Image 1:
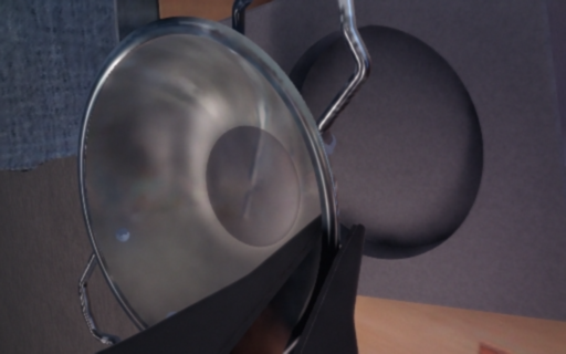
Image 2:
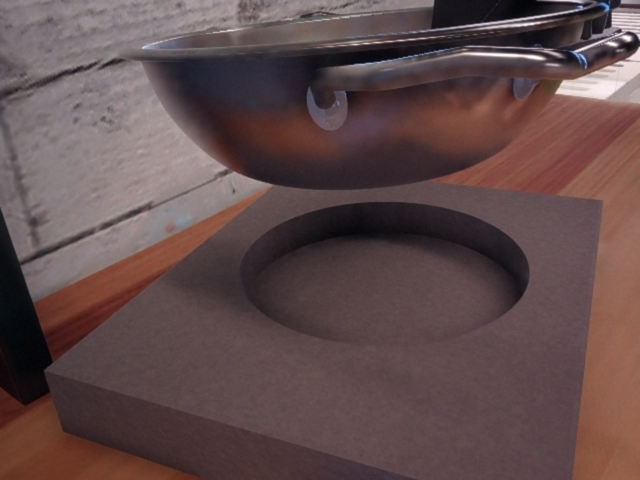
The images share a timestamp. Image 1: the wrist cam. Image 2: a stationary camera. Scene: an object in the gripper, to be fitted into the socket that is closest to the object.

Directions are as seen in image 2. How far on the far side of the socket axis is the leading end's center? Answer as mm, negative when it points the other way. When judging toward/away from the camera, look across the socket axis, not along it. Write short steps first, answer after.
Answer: Image 2: leading end at x=363, y=161, socket at x=381, y=259
Image 1: leading end at x=251, y=185, socket at x=365, y=147
Let g be the gap along the axis, d the offset away from image 2's camera, and s the offset to the right in image 2
s ≈ -3.9 mm
In image 2 it looks 22.2 mm out along the axis: 0.87 g + 0.49 d + 0.01 s = 22.2
In image 1 it looks 37.1 mm out along the axis: 0.57 g - 0.82 d - 0.1 s = 37.1
Solving: g = 36.5 mm, d = -19.4 mm
Answer: -19.4

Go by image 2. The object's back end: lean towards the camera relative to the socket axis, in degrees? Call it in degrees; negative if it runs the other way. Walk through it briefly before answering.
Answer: Leading end at x=363, y=161
30 mm back along its center line: x=355, y=21
If it were straight, that would be at x=360, y=23
The difference has a component of 2.3 px away from the camera
At about 0.77 px/mm, that's 2.3 / 0.77 = 3.0 mm
Its back end leans asin(3.0 / 30) = 6° that way, so its leading end points towards the camera
Answer: -6

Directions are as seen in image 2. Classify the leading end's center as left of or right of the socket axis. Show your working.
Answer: Leading end at x=363, y=161, socket at x=381, y=259
Gap along the axis ≈ 36.5 mm
Pushed straight in, it lands at x=367, y=297
Its miss has a component of 14.7 px left
Scale that way ≈ 3.77 px/mm
Offset = 14.7 / 3.77 = 3.9 mm
Answer: Left
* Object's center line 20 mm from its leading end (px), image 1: x=205, y=198
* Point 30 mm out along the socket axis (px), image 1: x=311, y=168
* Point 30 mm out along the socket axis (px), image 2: x=380, y=157
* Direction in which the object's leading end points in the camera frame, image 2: [0.09, 0.93, 0.36]
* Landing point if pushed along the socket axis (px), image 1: x=320, y=159

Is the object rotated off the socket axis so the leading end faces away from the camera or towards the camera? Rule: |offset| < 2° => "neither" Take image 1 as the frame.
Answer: Away

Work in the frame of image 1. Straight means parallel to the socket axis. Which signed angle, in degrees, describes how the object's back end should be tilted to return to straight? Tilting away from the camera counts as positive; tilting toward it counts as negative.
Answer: +5°
